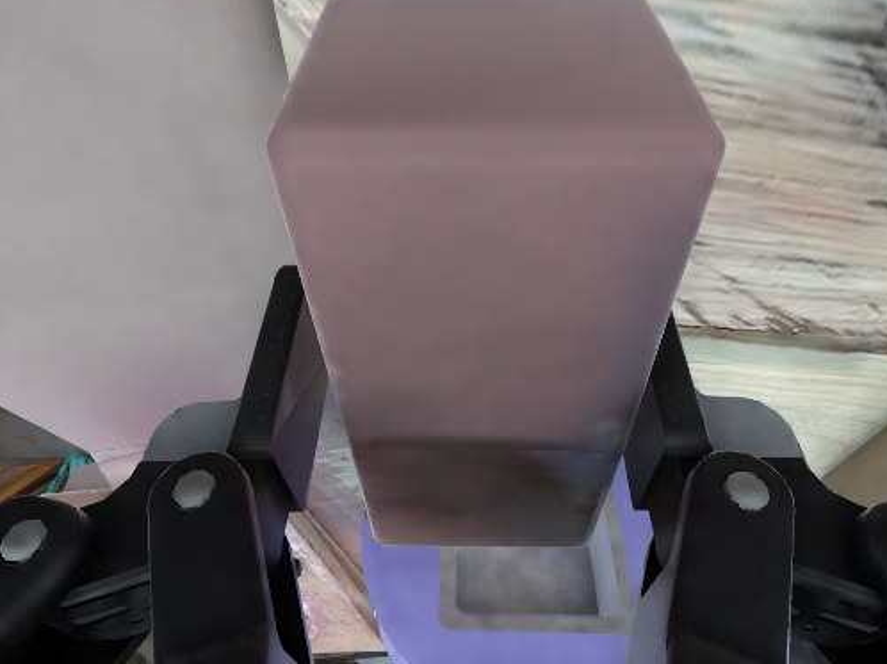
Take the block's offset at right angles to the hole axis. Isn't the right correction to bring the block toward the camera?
No
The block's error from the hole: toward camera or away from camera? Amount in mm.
Toward camera, 8.8 mm.
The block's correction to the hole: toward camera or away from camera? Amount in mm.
Away from camera, 8.8 mm.
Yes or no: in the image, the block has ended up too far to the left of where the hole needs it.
Yes
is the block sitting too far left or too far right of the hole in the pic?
too far left
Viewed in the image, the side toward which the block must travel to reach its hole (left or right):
Right
